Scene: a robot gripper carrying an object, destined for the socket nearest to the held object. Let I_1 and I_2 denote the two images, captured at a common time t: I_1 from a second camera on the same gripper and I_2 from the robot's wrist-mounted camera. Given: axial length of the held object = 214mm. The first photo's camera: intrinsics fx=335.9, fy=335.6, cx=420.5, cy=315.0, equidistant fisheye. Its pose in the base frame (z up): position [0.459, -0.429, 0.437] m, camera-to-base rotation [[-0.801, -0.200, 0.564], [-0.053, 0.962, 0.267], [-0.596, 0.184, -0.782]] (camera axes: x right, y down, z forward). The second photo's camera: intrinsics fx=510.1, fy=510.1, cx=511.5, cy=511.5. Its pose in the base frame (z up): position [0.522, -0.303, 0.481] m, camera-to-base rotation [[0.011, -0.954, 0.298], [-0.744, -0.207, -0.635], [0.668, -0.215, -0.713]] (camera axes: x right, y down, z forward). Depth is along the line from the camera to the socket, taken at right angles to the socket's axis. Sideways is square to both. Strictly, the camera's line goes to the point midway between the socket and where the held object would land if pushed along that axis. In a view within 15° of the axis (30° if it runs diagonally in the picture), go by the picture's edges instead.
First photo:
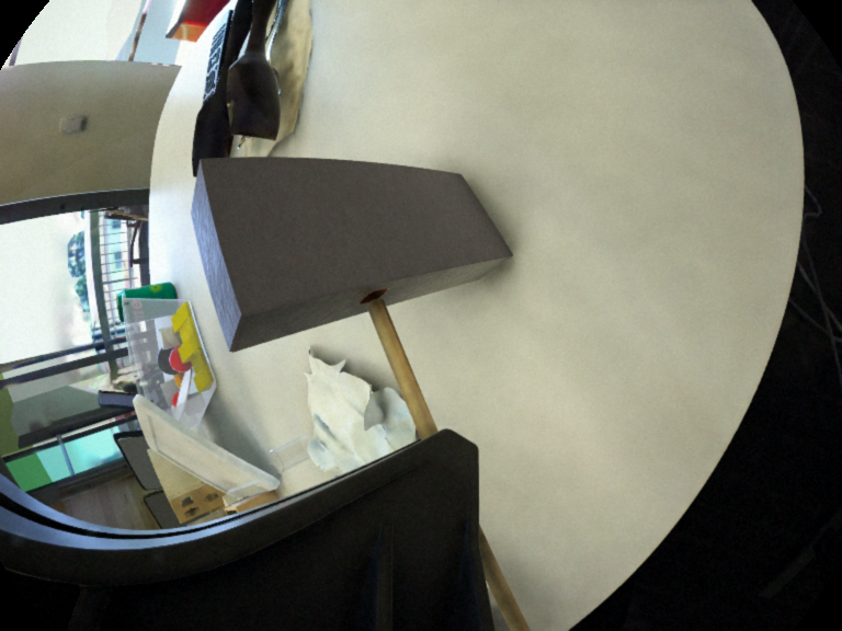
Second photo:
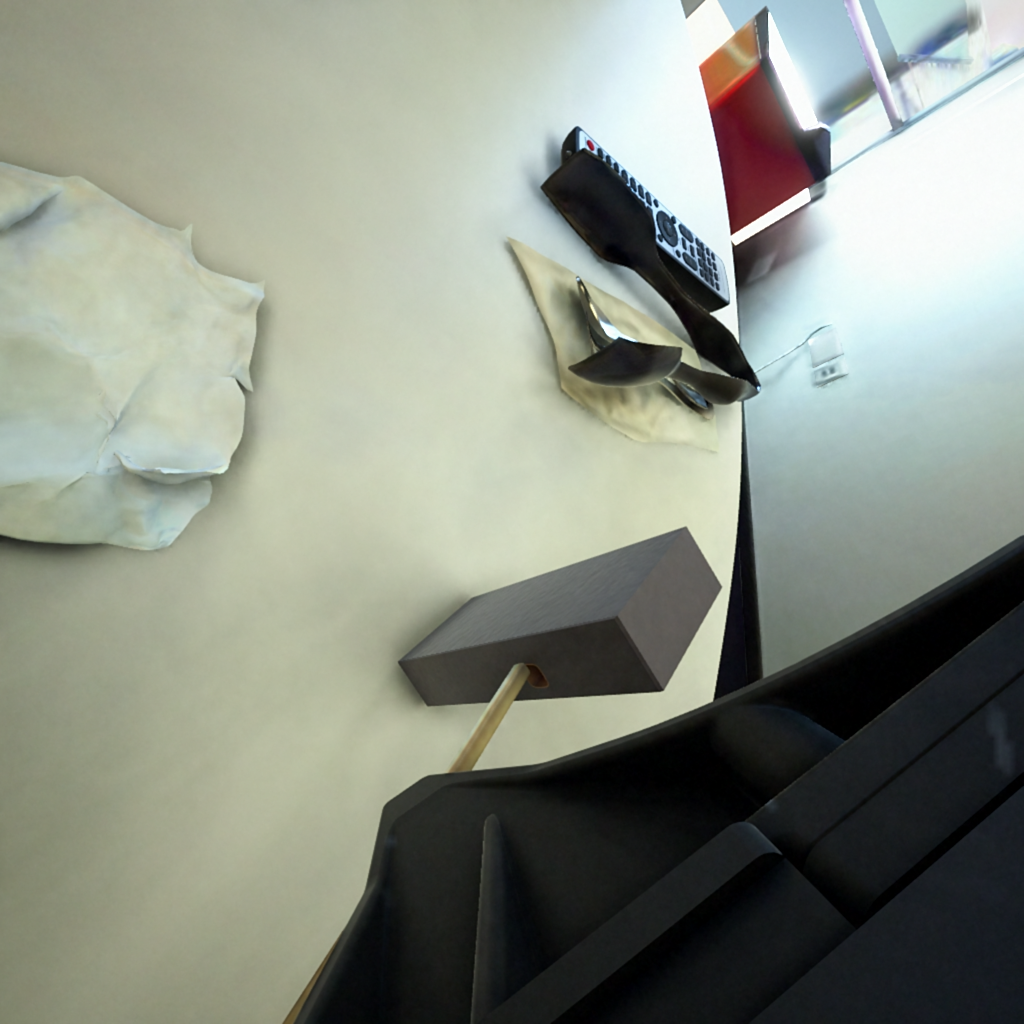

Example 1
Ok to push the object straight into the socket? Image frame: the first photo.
Not yet. Swing the object's back end 5° right and 9° away from the camera, pivoting on its leading end. Move the object 3.8 mm towards the camera. Then guide it straight in.
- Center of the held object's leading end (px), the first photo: [374, 302]
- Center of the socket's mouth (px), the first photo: [373, 296]
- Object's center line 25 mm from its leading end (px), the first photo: [408, 384]
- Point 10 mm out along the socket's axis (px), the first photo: [390, 328]
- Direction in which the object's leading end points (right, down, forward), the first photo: [-0.39, -0.87, 0.31]
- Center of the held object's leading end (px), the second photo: [522, 668]
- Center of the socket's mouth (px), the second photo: [534, 676]
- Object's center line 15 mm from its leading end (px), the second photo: [497, 708]
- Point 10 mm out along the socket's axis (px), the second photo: [513, 700]
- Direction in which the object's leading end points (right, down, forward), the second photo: [0.44, -0.44, 0.78]
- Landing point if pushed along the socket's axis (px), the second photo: [523, 667]
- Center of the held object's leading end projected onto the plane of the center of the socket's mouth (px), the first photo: [373, 300]
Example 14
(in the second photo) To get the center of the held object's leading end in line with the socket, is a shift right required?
Yes
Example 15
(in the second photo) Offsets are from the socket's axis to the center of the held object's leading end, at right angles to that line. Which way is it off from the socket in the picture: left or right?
Left
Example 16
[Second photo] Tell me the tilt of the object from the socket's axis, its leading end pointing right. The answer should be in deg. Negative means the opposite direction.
-7
